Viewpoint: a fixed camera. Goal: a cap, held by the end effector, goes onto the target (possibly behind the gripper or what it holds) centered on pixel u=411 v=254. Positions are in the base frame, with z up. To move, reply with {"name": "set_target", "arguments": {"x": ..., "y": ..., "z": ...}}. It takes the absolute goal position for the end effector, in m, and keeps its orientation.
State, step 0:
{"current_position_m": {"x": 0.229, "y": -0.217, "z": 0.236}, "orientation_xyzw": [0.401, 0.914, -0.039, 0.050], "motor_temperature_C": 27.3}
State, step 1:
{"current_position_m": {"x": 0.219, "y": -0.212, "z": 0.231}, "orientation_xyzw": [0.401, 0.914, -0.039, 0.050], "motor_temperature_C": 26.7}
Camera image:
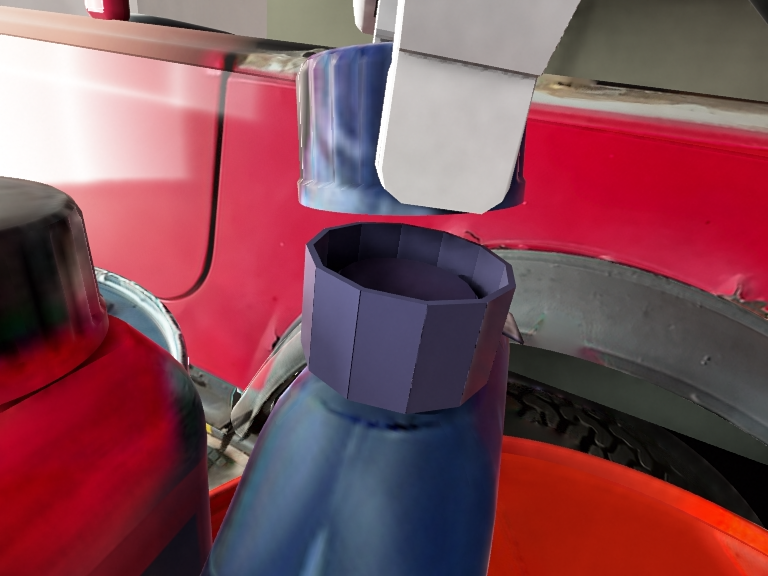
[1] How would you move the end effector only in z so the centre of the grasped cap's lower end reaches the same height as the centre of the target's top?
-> {"name": "set_target", "arguments": {"x": 0.219, "y": -0.212, "z": 0.222}}
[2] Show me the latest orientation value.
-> [0.401, 0.914, -0.039, 0.050]
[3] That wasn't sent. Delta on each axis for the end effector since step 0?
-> {"x": -0.010, "y": 0.005, "z": -0.005}
